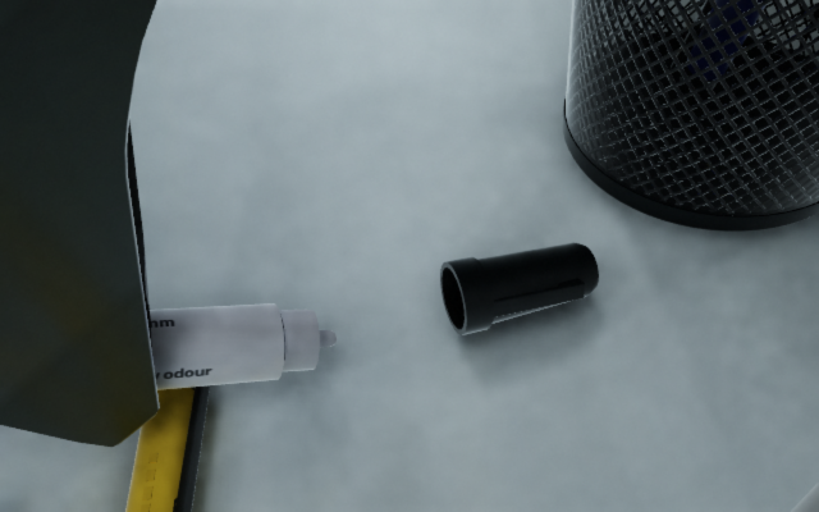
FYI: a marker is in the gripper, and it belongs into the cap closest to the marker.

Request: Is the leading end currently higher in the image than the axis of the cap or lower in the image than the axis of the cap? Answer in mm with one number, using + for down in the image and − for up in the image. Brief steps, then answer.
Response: Leading end at (336, 338), cap at (452, 298)
Gap along the axis ≈ 26.9 mm
Pushed straight in, it lands at (454, 310)
Its miss has a component of 11.8 px down in the image
Scale that way ≈ 4.54 px/mm
Offset = 11.8 / 4.54 = 2.6 mm
Answer: 2.6
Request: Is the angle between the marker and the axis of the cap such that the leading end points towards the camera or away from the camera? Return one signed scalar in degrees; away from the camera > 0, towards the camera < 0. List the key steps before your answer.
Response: If it were straight, the marker would be seen about 83° from end-on
It's seen about 73° from end-on
Its tail end leans 83 - 73 = 10° towards the camera, so its leading end points away from the camera
Answer: 10
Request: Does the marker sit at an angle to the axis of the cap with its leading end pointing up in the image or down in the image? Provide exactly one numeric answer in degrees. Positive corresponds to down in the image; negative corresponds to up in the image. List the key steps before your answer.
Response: Leading end at (336, 338)
30 mm back along its center line: (190, 348)
If it were straight, that would be at (192, 371)
The difference has a component of 23.1 px up in the image
At about 5.01 px/mm, that's 23.1 / 5.01 = 4.6 mm
Its tail end leans asin(4.6 / 30) = 9° that way, so its leading end points down in the image
Answer: 9
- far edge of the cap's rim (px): (444, 300)
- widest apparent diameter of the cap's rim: 63 px
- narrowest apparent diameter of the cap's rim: 17 px
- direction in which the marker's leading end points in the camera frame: [0.92, -0.02, 0.40]
